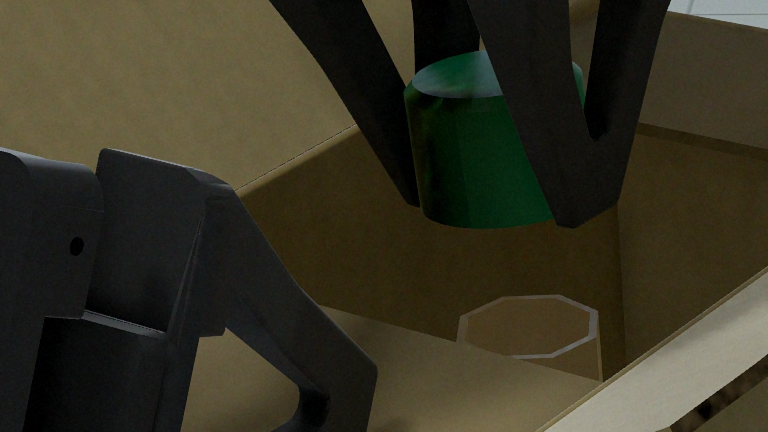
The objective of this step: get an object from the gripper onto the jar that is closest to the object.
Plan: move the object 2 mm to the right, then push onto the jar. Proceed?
Not yet. Tilt the object's top 3 degrees to the right and 5 degrees nearer to the camera, pivoting on its leading end. Then make that move, and push it straight on.
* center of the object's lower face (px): [508, 196]
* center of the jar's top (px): [527, 325]
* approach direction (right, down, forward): [0.08, 0.91, 0.41]
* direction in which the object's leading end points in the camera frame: [0.13, 0.94, 0.33]
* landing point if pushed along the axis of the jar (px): [518, 328]
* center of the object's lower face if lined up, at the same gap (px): [518, 193]
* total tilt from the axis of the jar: 6 degrees
